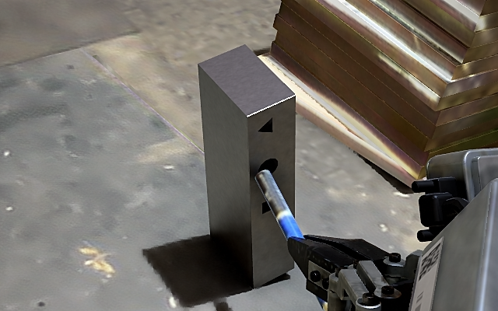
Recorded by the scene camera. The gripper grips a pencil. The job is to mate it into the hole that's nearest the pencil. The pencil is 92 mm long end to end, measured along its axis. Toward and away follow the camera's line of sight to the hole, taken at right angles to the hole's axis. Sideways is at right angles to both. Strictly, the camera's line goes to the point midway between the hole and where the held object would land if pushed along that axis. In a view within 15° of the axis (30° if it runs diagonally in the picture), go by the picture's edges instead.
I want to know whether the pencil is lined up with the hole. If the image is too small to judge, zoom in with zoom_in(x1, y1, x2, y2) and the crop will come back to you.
zoom_in(220, 130, 320, 230)
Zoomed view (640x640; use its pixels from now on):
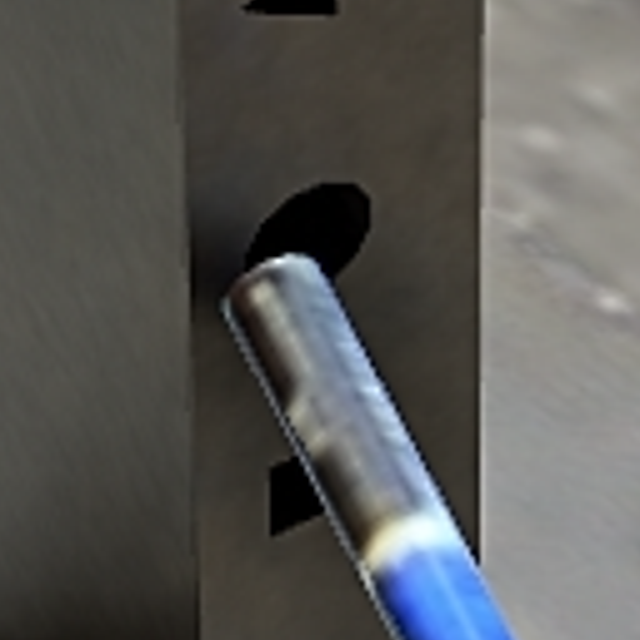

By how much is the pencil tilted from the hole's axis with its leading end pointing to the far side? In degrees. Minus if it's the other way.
-6.5

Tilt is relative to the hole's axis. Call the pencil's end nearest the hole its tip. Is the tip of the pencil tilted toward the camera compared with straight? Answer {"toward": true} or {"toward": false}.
{"toward": true}

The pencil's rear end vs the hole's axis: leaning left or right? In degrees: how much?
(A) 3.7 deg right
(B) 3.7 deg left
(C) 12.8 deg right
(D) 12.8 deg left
D

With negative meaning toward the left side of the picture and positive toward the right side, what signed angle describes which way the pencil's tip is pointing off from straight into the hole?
+12.8°

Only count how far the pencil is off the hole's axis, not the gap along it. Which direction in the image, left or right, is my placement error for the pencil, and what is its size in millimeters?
Left, 4.7 mm

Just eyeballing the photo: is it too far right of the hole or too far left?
It's too far left.
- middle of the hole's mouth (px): [308, 241]
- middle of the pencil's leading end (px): [270, 287]
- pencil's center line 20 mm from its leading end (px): [373, 483]
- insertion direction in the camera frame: [-0.53, -0.59, 0.61]
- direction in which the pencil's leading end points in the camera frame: [-0.40, -0.77, 0.50]
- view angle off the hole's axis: 53.5 deg
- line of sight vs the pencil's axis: 60.9 deg
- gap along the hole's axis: 1.7 mm
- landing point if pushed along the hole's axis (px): [259, 275]
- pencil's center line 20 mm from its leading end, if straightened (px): [408, 439]
